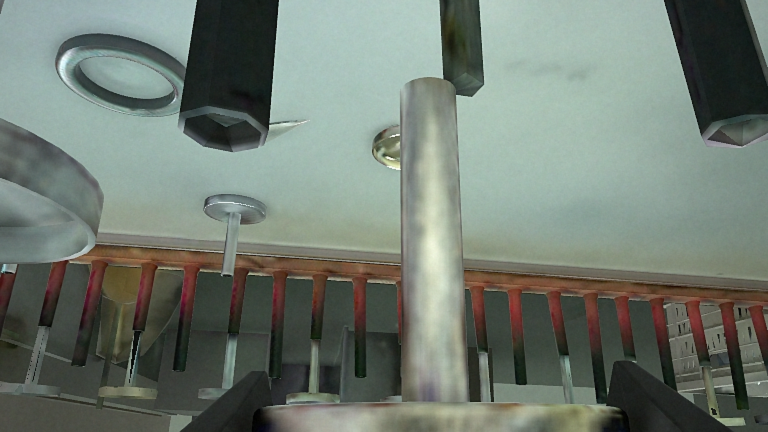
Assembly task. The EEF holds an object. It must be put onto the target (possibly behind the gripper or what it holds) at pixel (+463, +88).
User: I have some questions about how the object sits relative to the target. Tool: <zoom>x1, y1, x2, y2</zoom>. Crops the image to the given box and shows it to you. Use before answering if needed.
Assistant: <zoom>300, 40, 510, 250</zoom>
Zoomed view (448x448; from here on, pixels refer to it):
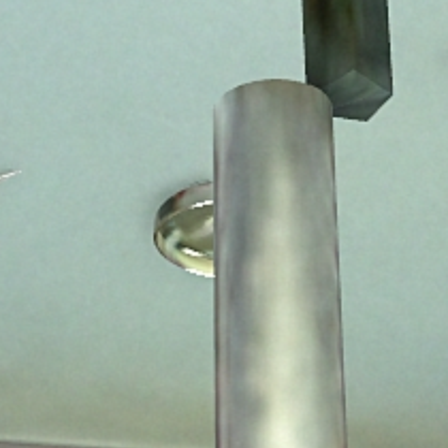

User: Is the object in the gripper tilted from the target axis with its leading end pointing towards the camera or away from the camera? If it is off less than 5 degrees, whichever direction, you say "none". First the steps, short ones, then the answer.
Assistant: Leading end at [272, 112]
30 mm back along its center line: [279, 385]
If it were straight, that would be at [271, 384]
The difference has a component of 1.9 px away from the camera
At about 3.7 px/mm, that's 1.9 / 3.7 = 0.5 mm
Its back end leans asin(0.5 / 30) = 1° that way, so its leading end points towards the camera
Answer: none

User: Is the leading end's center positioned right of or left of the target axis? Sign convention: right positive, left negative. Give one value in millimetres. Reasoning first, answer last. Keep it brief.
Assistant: Leading end at [272, 112], target at [349, 103]
Gap along the axis ≈ 0.9 mm
Pushed straight on, it lands at [272, 105]
Its miss has a component of 77.1 px left
Scale that way ≈ 9.72 px/mm
Offset = 77.1 / 9.72 = 7.9 mm
Answer: -7.9

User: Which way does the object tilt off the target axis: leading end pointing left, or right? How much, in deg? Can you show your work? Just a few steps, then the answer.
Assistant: Leading end at [272, 112]
30 mm back along its center line: [279, 385]
If it were straight, that would be at [271, 384]
The difference has a component of 8.1 px right
At about 10.53 px/mm, that's 8.1 / 10.53 = 0.8 mm
Its back end leans asin(0.8 / 30) = 2° that way, so its leading end points left
Answer: 2 degrees left

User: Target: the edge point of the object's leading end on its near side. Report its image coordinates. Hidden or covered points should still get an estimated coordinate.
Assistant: [270, 79]

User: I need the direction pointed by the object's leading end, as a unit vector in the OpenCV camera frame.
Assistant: [0.00, -0.94, 0.34]

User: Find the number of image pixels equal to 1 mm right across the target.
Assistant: 9.8

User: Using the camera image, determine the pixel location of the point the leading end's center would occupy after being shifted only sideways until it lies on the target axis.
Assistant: [349, 110]
